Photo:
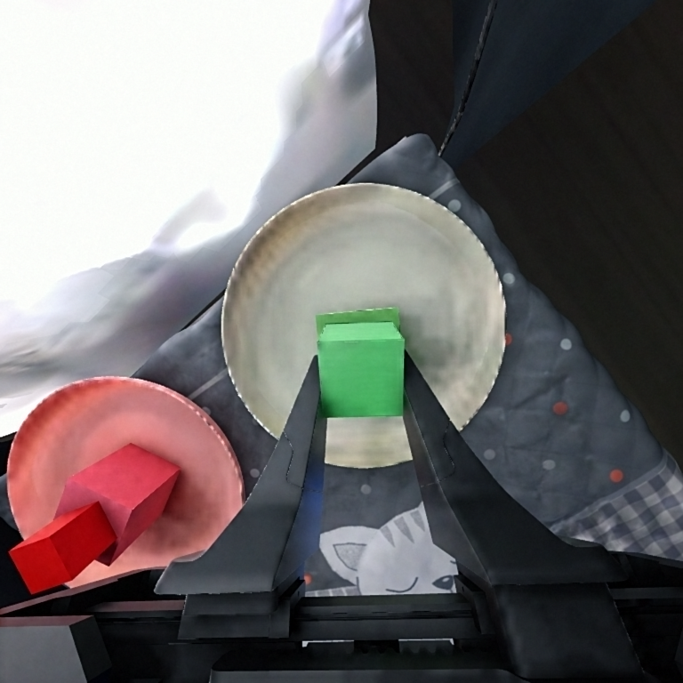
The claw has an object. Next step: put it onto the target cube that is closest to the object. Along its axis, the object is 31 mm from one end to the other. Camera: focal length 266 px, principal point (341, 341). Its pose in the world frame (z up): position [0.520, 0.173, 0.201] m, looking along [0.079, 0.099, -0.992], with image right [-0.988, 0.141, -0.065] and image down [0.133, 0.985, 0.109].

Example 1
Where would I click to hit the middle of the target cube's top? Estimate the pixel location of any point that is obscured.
(359, 352)
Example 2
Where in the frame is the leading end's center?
(359, 353)
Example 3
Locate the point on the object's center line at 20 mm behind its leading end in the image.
(360, 369)
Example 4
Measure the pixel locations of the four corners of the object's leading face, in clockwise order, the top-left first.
(325, 323), (392, 320), (391, 382), (328, 383)
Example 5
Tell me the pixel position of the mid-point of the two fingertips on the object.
(354, 356)
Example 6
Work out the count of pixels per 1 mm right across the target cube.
1.7
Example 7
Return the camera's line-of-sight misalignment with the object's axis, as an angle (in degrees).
19 deg
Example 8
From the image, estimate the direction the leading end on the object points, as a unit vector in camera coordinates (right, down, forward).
[0.03, -0.27, 0.96]
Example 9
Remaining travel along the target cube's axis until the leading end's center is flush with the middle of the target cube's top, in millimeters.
Unclear from nearly end-on: about 19 to 36 mm. A look from the side would help.
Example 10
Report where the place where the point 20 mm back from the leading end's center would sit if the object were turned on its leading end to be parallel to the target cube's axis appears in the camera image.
(359, 361)
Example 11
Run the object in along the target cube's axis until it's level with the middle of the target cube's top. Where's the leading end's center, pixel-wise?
(359, 345)
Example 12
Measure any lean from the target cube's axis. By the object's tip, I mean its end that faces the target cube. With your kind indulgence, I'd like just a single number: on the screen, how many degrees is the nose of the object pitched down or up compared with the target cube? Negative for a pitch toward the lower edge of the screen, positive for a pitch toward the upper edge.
+10°
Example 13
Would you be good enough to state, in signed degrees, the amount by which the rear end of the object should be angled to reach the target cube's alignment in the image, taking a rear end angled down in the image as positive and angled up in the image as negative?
-10°
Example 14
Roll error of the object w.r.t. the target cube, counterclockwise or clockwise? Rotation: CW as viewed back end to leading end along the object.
clockwise
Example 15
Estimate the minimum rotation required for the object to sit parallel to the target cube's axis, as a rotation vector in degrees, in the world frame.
[10, 0, 0]
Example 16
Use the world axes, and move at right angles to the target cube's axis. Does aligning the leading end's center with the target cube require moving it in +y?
yes
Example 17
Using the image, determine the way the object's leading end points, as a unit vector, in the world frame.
[0.01, -0.17, -0.99]
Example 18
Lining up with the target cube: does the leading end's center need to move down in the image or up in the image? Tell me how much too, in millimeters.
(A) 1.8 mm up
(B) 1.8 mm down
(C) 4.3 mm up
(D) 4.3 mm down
D
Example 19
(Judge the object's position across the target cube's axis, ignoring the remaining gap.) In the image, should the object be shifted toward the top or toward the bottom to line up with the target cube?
Toward the bottom
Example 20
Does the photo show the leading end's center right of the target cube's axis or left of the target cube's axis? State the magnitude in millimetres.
left, 0.5 mm
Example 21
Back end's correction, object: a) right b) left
b
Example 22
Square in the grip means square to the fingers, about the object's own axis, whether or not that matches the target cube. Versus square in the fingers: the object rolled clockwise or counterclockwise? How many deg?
clockwise, 3 deg
